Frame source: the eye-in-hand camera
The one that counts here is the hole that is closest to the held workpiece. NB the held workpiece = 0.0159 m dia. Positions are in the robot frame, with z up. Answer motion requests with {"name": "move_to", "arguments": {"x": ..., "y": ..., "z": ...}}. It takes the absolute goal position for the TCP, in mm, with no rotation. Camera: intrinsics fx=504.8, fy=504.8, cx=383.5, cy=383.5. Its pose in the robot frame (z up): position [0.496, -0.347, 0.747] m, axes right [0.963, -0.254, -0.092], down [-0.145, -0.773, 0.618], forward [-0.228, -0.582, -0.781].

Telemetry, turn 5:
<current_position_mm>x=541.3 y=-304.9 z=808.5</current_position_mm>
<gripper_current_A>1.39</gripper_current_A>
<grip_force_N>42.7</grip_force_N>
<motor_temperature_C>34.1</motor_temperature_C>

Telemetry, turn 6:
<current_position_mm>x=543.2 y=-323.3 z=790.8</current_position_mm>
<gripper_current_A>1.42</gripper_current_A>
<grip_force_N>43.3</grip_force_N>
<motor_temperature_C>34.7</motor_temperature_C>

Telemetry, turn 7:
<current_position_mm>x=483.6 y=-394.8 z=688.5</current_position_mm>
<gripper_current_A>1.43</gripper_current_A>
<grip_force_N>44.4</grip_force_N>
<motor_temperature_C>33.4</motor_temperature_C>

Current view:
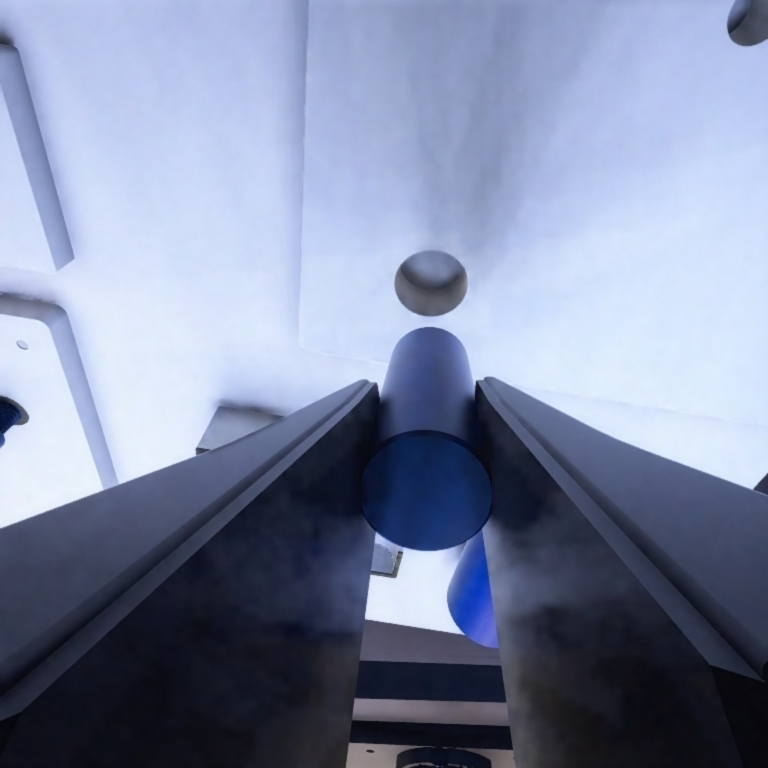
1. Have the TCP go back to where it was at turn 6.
{"name": "move_to", "arguments": {"x": 543.2, "y": -323.3, "z": 790.8}}
